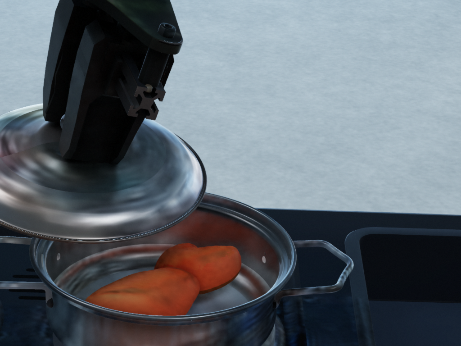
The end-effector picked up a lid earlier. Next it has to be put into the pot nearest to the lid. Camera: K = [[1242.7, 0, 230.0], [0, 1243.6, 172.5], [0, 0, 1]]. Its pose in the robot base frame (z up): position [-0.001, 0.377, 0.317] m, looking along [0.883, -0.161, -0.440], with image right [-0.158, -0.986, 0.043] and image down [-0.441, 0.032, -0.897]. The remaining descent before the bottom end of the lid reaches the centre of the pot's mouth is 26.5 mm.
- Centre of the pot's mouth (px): (164, 247)
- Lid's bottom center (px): (80, 173)
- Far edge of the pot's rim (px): (160, 189)
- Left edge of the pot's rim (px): (34, 247)
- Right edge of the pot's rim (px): (291, 247)
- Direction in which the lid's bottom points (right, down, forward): [-0.12, 0.84, 0.52]
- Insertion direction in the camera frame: [-0.04, 0.90, 0.44]
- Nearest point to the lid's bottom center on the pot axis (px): (165, 185)
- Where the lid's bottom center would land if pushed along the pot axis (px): (81, 235)
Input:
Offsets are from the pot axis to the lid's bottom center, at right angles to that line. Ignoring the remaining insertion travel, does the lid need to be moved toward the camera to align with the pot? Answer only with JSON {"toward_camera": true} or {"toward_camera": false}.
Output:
{"toward_camera": true}
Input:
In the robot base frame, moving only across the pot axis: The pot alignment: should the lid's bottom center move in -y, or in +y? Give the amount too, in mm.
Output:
-y, 30.5 mm
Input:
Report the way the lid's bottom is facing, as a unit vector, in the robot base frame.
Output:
[0.11, 0.06, -0.99]
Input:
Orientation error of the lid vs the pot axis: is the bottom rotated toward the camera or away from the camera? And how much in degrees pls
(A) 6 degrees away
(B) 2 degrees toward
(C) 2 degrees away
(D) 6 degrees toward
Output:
A
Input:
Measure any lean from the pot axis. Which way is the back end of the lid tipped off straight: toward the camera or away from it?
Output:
The back end is tipped toward the camera.
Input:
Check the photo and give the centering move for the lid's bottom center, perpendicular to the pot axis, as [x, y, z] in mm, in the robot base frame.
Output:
[-12.3, -30.5, 0.0]
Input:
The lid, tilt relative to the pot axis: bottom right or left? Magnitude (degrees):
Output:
Left, 4 degrees
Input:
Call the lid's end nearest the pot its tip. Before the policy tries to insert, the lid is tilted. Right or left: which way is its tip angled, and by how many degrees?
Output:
Left, 4 degrees
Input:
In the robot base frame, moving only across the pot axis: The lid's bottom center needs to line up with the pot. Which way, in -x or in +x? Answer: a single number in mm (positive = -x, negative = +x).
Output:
12.3
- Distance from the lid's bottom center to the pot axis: 32.9 mm
